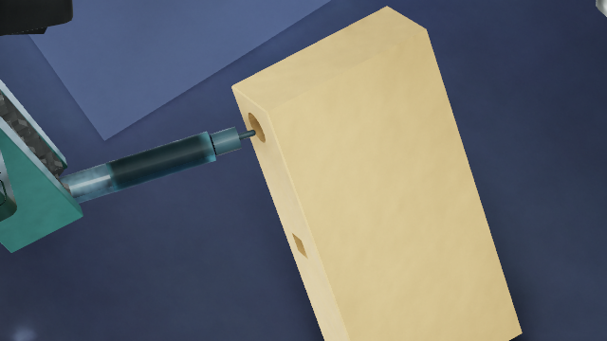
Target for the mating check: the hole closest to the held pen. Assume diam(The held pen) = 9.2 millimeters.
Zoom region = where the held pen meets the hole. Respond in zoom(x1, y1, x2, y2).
zoom(140, 80, 290, 230)
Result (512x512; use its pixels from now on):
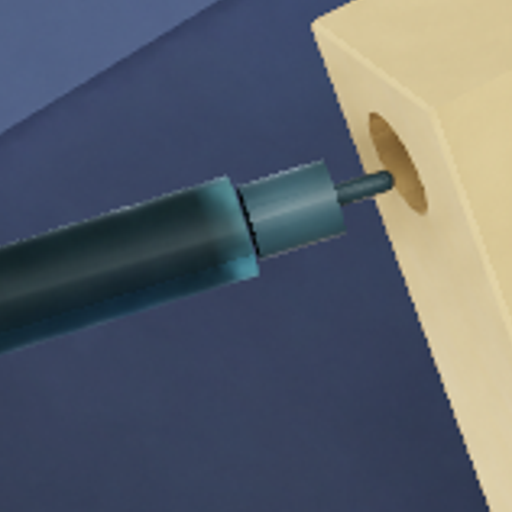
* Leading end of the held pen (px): (394, 177)
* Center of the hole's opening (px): (397, 163)
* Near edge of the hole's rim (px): (410, 156)
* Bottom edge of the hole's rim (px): (425, 215)
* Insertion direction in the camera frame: [0.85, -0.45, 0.26]
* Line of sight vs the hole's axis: 76°
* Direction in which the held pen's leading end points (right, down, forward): [0.95, -0.30, 0.10]
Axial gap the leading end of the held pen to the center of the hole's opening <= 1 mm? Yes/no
Yes
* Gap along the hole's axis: 0.4 mm
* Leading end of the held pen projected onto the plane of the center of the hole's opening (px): (398, 175)
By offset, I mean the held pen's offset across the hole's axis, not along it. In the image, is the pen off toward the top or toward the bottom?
Bottom
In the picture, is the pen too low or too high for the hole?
It's too low in the picture.
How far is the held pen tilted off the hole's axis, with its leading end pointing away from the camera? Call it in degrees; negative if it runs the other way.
-9
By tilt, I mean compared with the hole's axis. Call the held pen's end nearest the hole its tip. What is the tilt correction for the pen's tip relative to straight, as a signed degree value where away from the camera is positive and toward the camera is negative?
+9°
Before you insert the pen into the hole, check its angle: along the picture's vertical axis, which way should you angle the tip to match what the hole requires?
Up
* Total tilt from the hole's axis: 14°
